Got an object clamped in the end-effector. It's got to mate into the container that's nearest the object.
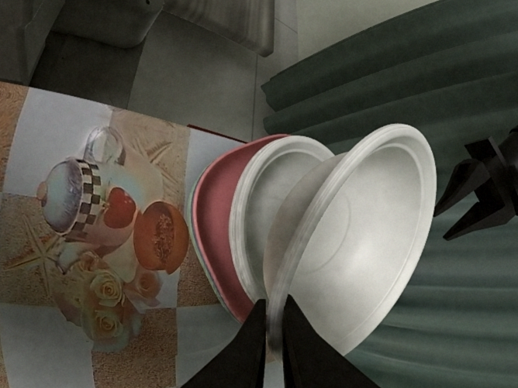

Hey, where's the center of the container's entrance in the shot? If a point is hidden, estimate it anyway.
x=315, y=229

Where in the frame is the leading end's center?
x=319, y=232

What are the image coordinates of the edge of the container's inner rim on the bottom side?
x=313, y=315

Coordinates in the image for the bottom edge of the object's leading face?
x=300, y=288

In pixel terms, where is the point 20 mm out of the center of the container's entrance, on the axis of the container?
x=338, y=228

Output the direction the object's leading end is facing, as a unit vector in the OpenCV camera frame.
[-0.56, -0.31, 0.77]

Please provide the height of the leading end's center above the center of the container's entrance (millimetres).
23 mm

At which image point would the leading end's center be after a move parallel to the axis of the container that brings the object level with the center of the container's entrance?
x=290, y=232

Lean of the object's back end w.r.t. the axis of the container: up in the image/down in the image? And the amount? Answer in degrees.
Down, 23°

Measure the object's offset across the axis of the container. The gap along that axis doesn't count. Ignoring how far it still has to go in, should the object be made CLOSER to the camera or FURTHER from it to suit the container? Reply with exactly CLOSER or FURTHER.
FURTHER

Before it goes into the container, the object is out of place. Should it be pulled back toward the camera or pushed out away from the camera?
Pushed out

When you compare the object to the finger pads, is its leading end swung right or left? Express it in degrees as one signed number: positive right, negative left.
-37

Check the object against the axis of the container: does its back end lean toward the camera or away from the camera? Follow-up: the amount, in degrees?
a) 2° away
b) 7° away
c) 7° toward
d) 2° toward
d

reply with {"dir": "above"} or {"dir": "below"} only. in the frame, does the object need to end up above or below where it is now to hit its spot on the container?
{"dir": "above"}

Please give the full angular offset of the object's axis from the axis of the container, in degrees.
23°
